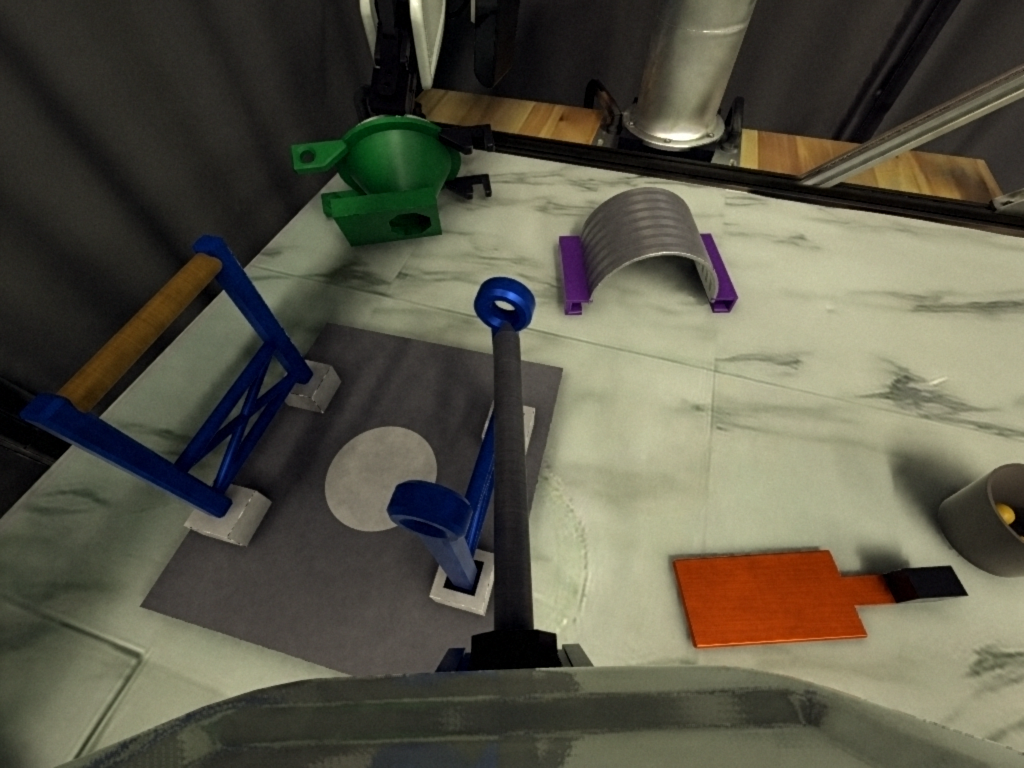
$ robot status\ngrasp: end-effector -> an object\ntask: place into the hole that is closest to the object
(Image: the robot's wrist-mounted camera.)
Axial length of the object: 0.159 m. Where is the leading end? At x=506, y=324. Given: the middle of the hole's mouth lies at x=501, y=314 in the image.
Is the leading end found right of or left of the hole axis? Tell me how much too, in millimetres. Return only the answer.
3.7 mm right
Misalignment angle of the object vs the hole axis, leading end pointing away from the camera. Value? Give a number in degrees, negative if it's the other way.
6
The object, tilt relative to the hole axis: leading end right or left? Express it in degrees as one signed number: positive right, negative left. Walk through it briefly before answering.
Leading end at x=506, y=324
50 mm back along its center line: x=508, y=416
If it were straight, that would be at x=475, y=415
The difference has a component of 31.8 px right
At about 2.49 px/mm, that's 31.8 / 2.49 = 12.8 mm
Its tail end leans asin(12.8 / 50) = 15° that way, so its leading end points left
=> -15
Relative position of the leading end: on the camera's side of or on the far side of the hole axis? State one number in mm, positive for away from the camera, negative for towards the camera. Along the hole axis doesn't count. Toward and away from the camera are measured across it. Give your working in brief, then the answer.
Leading end at x=506, y=324, hole at x=501, y=314
Gap along the axis ≈ 1.7 mm
Pushed straight in, it lands at x=507, y=322
Its miss has a component of 4.8 px away from the camera
Scale that way ≈ 1.42 px/mm
Offset = 4.8 / 1.42 = 3.4 mm
=> 3.4
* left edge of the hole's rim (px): x=484, y=308
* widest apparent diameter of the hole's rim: 36 px
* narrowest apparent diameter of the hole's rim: 23 px
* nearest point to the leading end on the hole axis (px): x=500, y=317
